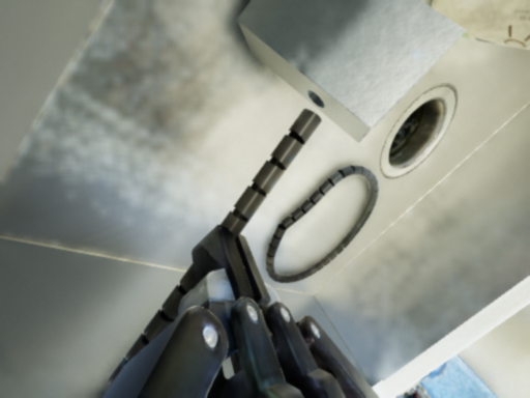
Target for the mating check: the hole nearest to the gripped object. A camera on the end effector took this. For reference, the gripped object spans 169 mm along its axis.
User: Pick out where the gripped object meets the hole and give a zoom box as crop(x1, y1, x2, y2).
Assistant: crop(250, 50, 380, 180)
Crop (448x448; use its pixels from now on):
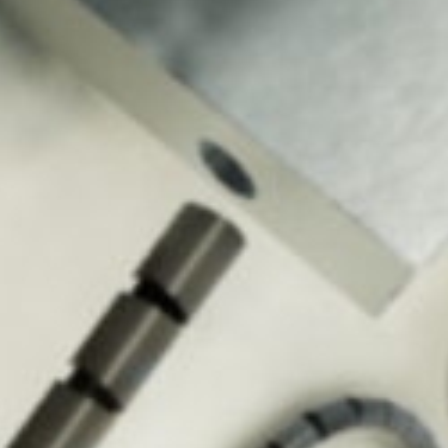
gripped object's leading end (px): x=218, y=219
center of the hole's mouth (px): x=226, y=170
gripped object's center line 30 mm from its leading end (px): x=94, y=389
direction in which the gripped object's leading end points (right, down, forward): [0.59, -0.81, -0.03]
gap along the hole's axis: 0.0073 m
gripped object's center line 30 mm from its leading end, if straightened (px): x=76, y=377
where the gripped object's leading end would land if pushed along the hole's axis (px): x=255, y=178
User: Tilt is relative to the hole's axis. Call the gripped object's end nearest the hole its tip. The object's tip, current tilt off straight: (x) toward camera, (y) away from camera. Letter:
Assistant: y
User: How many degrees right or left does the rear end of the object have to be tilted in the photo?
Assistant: 6° left.
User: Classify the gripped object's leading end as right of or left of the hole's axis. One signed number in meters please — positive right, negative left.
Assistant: 0.0040
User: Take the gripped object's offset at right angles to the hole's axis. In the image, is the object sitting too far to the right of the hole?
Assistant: Yes
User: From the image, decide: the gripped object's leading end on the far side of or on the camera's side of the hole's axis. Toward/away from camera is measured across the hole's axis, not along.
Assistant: camera's side
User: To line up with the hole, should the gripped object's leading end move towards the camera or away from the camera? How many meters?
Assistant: away, 0.0065 m
